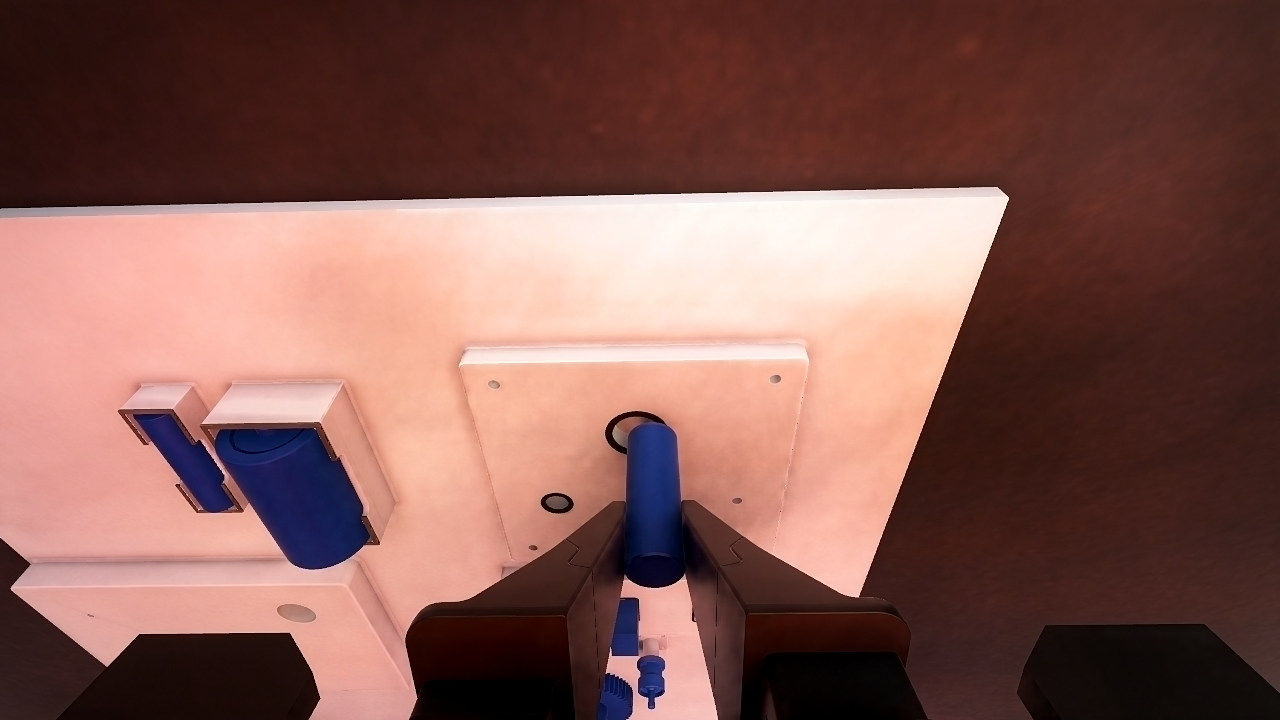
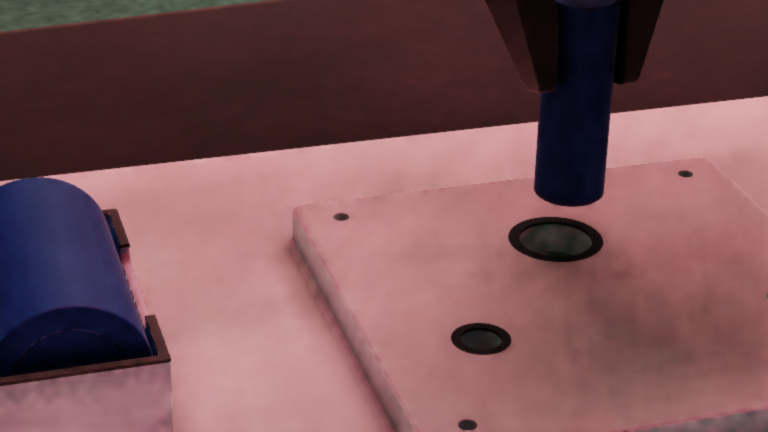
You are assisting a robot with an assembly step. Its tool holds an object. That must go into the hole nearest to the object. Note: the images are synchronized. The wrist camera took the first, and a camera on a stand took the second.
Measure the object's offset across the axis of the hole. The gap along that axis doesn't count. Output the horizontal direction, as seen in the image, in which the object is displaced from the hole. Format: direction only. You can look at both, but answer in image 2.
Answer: right

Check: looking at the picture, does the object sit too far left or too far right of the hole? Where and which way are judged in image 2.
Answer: Too far right

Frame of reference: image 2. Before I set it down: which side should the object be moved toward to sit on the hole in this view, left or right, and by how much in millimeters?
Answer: Left, 2 millimeters

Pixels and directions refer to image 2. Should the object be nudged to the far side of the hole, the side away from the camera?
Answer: No
